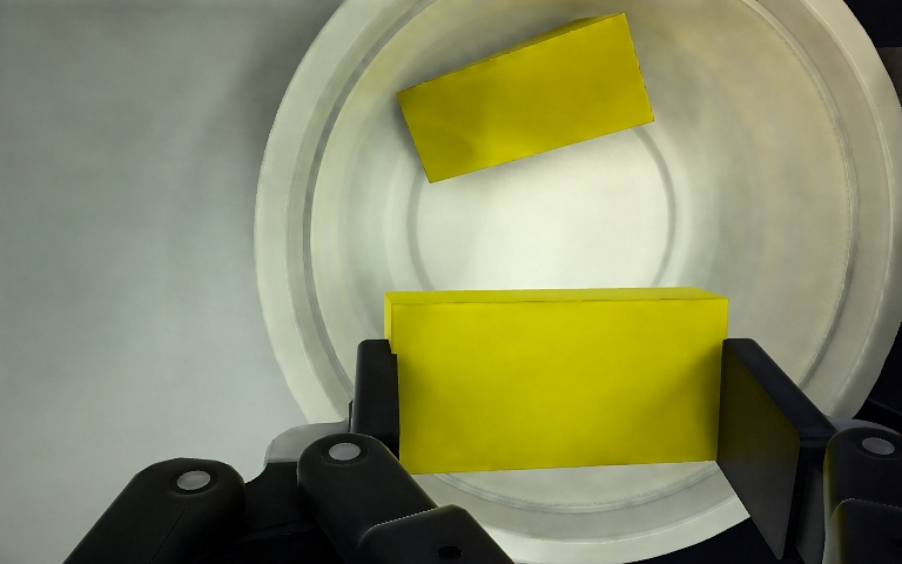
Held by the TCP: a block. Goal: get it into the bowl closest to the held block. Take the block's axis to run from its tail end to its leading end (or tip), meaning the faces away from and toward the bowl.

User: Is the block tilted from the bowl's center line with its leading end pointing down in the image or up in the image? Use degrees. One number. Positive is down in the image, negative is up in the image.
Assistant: 1
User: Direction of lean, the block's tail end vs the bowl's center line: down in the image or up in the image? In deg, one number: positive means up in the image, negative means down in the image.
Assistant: 1
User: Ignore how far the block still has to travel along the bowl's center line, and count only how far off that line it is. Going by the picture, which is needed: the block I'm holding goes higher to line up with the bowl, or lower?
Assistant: higher
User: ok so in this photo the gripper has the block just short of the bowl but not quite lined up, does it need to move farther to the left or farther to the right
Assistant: farther to the right
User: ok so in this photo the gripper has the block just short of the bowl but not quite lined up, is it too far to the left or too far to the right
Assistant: too far to the left
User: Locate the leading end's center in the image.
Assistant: (542, 366)
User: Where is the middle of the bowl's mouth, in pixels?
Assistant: (601, 243)
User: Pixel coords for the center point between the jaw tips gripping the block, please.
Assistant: (548, 373)
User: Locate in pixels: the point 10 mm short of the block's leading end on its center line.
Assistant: (556, 379)
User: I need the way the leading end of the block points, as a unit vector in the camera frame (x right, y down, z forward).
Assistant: [-0.15, -0.13, 0.98]
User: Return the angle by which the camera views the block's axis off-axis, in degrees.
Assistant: 19°
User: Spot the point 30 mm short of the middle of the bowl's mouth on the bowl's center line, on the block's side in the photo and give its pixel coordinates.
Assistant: (646, 260)
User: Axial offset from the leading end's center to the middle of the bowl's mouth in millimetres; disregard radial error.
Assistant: 35.3 mm
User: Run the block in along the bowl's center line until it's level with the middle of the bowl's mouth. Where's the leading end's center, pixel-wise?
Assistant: (506, 329)
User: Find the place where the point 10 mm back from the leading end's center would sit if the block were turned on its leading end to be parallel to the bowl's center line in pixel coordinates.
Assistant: (555, 380)
